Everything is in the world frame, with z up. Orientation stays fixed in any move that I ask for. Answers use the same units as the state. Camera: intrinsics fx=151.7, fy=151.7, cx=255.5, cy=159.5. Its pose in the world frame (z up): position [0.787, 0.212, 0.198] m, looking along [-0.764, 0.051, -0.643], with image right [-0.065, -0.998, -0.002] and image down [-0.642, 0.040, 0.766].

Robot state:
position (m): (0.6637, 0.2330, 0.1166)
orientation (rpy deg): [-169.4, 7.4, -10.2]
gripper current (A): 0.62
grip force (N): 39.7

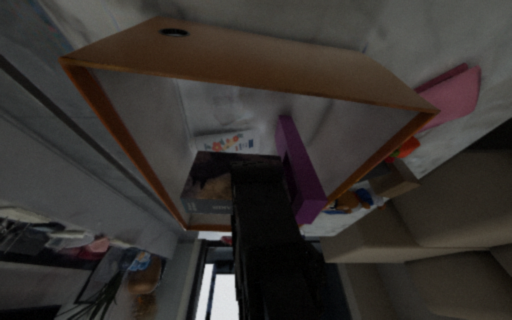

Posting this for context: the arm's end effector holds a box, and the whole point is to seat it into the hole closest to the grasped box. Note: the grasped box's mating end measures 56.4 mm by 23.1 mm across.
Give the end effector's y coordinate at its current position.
0.2330
